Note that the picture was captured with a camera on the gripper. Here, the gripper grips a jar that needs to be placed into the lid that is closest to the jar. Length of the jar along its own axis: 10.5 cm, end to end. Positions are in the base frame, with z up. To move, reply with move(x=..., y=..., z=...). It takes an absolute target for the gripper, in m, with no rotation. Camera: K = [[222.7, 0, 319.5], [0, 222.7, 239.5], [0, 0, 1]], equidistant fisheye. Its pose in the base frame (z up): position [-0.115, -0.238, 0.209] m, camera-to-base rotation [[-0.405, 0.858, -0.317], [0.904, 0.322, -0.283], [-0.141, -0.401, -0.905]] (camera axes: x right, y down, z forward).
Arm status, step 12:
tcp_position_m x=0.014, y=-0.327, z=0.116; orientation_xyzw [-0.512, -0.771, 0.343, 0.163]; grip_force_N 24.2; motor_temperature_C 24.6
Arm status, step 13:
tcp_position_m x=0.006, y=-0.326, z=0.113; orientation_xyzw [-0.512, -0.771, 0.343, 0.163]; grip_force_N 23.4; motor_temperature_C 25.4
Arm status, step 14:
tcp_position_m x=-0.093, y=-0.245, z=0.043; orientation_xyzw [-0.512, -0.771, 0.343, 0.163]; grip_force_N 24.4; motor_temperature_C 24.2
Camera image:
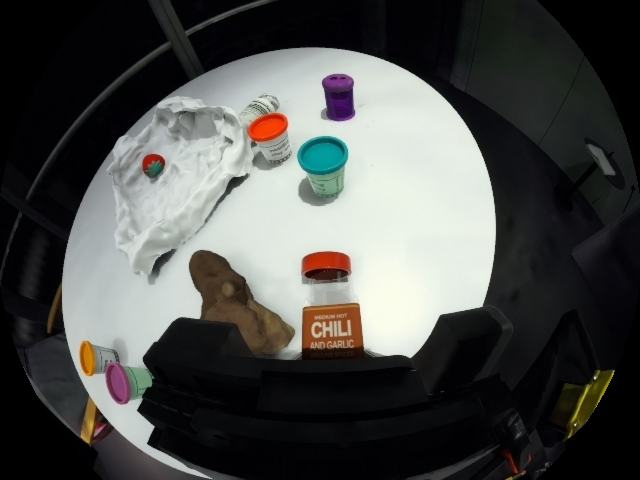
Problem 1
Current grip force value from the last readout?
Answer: 24.4 N
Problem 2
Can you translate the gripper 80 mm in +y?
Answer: move(x=-0.093, y=-0.165, z=0.043)
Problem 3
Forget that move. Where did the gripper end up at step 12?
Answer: x=0.014, y=-0.327, z=0.116
